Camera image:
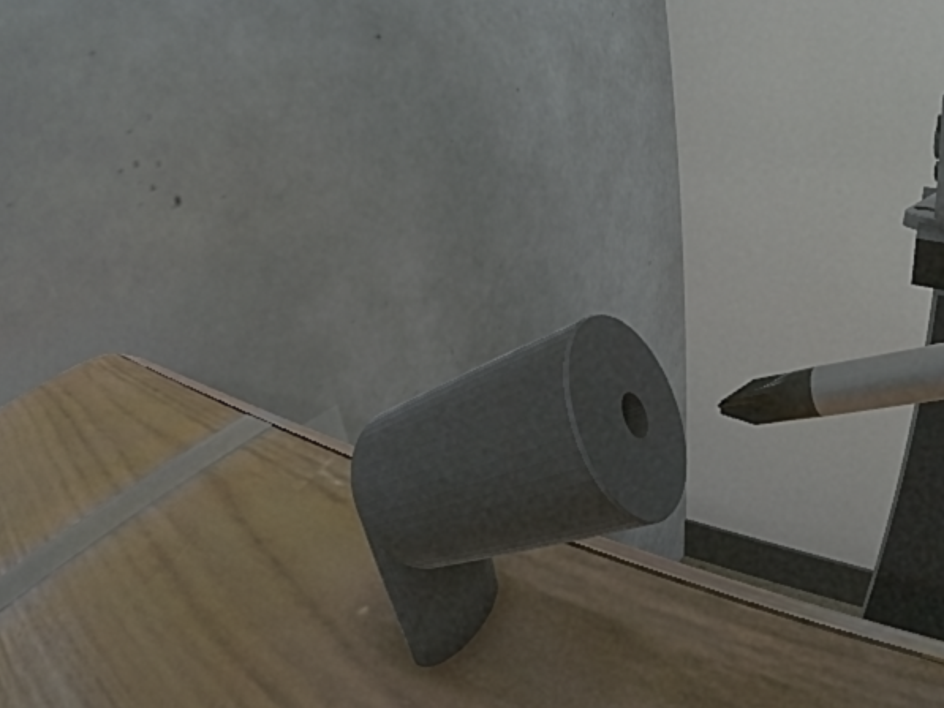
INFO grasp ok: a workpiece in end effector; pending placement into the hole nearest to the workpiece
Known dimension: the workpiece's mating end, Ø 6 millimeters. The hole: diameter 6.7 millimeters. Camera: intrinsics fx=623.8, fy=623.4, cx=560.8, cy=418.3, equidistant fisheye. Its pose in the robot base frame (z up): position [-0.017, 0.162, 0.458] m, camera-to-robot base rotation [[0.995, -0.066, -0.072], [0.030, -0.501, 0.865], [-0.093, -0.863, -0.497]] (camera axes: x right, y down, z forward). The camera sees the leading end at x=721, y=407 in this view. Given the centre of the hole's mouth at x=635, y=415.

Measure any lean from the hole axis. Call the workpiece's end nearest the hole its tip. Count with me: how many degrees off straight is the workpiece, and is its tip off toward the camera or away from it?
10.4 degrees, away from the camera.

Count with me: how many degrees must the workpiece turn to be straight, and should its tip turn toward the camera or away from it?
10.4 degrees, toward the camera.

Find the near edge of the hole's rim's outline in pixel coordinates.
x=623, y=418

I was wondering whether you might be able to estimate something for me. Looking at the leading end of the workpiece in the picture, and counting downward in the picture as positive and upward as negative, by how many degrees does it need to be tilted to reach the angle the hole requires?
+7.3°

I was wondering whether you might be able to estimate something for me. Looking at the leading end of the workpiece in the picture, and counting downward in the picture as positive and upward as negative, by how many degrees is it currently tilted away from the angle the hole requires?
-7.3°

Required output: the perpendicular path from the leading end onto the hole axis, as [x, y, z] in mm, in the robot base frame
[-1.0, 0.6, 2.4]

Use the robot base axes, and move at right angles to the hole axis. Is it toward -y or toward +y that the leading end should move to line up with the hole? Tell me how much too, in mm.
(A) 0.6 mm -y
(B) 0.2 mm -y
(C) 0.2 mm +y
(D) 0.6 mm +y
D

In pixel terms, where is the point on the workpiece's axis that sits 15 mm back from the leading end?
x=828, y=390

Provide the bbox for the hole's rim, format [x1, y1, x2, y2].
[621, 392, 647, 438]

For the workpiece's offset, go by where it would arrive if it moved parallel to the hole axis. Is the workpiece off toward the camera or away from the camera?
away from the camera

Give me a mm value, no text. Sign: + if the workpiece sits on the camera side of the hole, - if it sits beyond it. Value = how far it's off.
-0.8

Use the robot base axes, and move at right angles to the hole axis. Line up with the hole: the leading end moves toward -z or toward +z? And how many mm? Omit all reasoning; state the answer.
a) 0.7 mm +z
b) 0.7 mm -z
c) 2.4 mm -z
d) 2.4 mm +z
d

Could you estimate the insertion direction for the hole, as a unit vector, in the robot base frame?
[-0.83, 0.33, -0.45]

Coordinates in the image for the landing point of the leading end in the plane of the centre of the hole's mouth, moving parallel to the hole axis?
x=643, y=432

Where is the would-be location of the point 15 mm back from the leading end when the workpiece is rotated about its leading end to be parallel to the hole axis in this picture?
x=829, y=372

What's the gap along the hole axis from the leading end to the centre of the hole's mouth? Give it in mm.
11.9 mm

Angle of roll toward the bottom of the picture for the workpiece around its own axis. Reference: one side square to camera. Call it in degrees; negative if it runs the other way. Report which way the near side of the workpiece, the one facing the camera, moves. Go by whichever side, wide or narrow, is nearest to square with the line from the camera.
+22.7
